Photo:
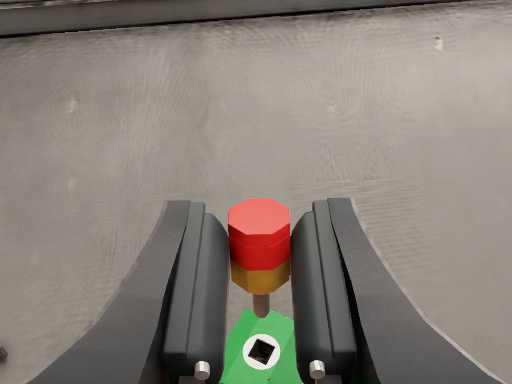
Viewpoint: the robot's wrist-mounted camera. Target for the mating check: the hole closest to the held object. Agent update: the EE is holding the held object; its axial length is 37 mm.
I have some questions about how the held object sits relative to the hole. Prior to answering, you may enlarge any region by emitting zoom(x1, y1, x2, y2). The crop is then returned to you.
zoom(150, 174, 360, 384)
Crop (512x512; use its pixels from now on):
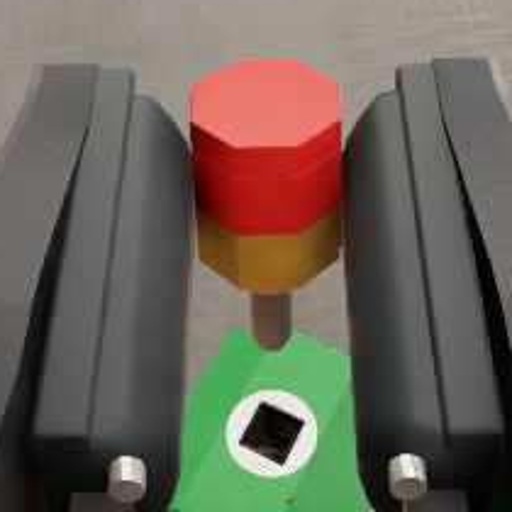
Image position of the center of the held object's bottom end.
(272, 342)
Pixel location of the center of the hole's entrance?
(271, 432)
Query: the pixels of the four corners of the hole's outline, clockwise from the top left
(262, 402), (303, 422), (281, 462), (240, 442)
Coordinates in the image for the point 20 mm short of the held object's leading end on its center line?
(268, 220)
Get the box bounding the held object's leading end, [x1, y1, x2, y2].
[253, 328, 290, 356]
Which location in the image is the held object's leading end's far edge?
(271, 328)
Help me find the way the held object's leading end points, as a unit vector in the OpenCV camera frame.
[0.03, 0.83, 0.55]
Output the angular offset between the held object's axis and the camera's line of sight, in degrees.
43
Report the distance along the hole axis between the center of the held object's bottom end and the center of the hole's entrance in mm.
30.1 mm
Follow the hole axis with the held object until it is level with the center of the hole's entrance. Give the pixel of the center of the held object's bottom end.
(278, 449)
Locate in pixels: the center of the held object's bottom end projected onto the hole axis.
(264, 324)
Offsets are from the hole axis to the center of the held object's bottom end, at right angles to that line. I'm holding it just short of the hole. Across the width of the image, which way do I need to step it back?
To the left.
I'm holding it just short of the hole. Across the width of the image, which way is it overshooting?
To the right.
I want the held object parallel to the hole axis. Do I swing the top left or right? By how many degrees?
1 deg left
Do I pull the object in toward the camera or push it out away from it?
Push it out away from the camera, 2.6 mm.
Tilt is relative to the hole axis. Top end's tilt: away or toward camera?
away
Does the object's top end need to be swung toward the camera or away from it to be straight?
The top end needs to be swung toward the camera.
